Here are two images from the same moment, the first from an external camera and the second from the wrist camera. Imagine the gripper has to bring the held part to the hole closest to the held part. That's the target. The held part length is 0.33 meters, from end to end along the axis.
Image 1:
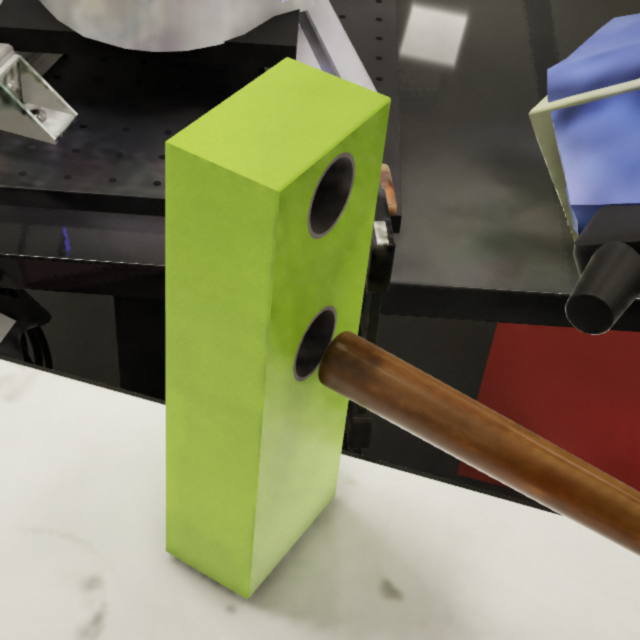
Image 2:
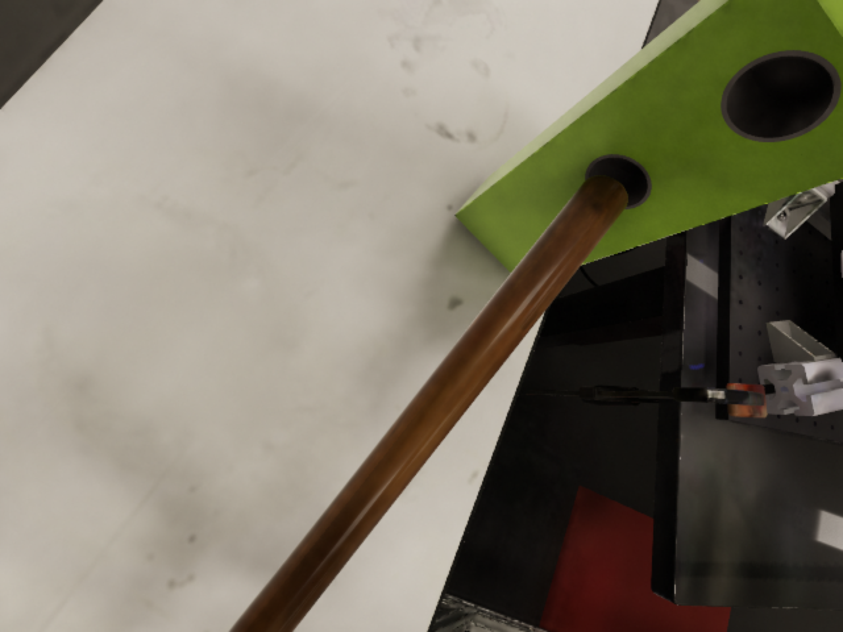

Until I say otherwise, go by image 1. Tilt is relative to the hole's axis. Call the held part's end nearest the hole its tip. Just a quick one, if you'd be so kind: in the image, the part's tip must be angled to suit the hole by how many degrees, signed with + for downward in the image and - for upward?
+2.9°
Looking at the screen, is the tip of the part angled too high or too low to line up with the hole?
Too high
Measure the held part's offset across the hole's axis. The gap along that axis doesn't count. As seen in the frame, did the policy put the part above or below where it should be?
Below
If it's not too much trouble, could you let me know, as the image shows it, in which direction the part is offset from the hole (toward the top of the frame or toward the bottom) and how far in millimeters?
Toward the bottom of the frame, 0.8 mm
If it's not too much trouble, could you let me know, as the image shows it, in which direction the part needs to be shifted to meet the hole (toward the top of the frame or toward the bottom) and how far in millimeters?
Toward the top of the frame, 0.8 mm
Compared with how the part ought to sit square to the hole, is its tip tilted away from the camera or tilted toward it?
Toward it
